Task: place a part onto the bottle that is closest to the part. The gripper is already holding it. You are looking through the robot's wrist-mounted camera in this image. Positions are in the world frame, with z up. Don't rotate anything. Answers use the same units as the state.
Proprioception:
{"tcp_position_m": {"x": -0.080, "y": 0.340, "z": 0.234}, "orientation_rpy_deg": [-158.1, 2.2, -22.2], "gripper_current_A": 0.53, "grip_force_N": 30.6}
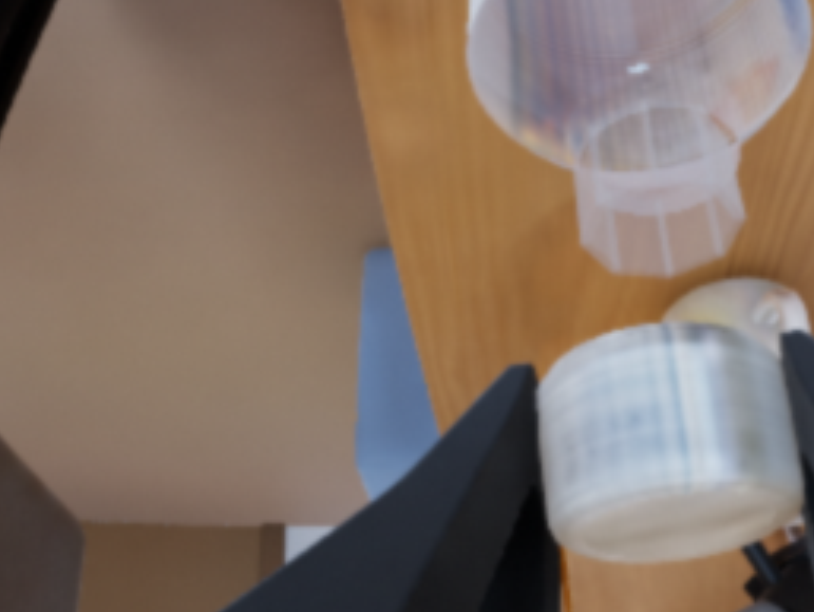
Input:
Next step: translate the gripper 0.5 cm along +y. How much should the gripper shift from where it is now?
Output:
{"x": 0.000, "y": 0.005, "z": 0.000}
